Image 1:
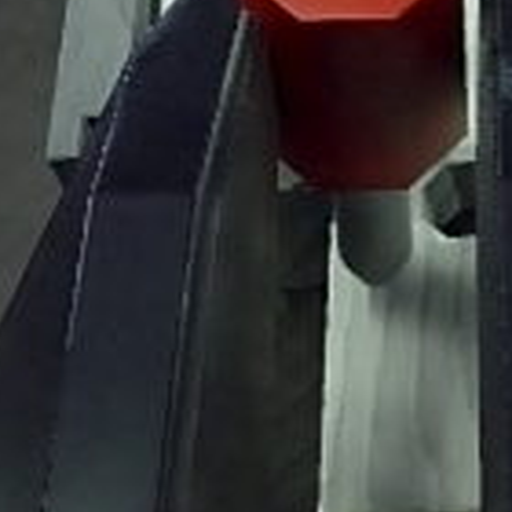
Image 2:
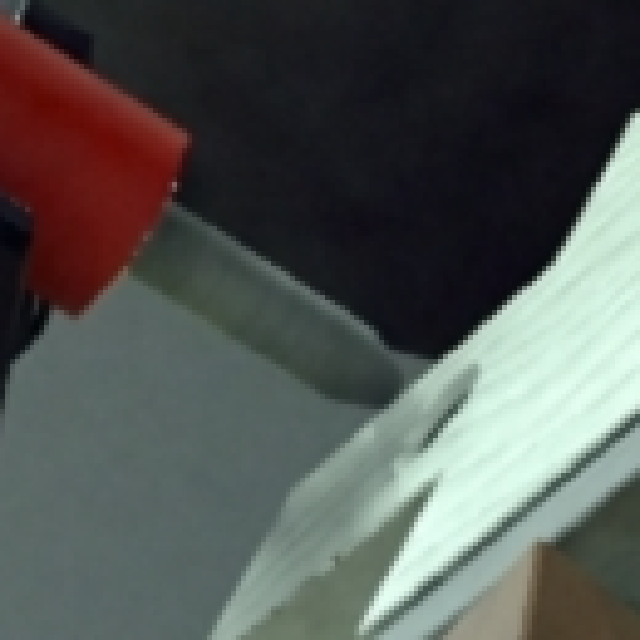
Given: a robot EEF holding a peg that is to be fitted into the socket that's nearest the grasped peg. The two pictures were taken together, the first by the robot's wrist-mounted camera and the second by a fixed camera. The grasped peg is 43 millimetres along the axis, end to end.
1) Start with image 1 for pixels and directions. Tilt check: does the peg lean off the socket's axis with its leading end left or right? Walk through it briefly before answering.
Leading end at [377, 272]
30 mm back along its center line: [359, 46]
If it were straight, that would be at [292, 51]
The difference has a component of 64.7 px right
At about 14.33 px/mm, that's 64.7 / 14.33 = 4.5 mm
Its rear end leans asin(4.5 / 30) = 9° that way, so its leading end points left
=> Left
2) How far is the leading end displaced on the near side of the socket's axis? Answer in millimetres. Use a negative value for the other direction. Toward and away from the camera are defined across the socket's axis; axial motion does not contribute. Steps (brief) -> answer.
Image 1: leading end at [377, 272], socket at [462, 191]
Image 2: leading end at [394, 392], socket at [437, 416]
Let g be the gap along the axis, d the offset away from image 1's camera, and s the offset to the right in image 1
s ≈ -8.6 mm
In image 1 it looks -3.9 mm out along the axis: 0.56 g + 0.83 d + 0.03 s = -3.9
In image 2 it looks 3.5 mm out along the axis: 0.98 g - 0.09 d - 0.16 s = 3.5
Solving: g = 1.7 mm, d = -5.5 mm
=> 5.5
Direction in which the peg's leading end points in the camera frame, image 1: [0.02, 0.71, 0.70]
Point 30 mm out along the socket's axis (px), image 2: [100, 144]
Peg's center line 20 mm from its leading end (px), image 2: [162, 245]
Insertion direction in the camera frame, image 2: [0.76, 0.60, 0.23]
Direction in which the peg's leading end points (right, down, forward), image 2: [0.81, 0.49, 0.33]
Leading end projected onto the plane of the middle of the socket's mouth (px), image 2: [411, 406]
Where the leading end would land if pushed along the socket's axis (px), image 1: [381, 282]
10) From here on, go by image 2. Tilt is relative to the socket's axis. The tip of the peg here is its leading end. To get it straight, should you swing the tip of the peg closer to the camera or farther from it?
closer
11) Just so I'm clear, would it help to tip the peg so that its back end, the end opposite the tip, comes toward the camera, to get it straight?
No
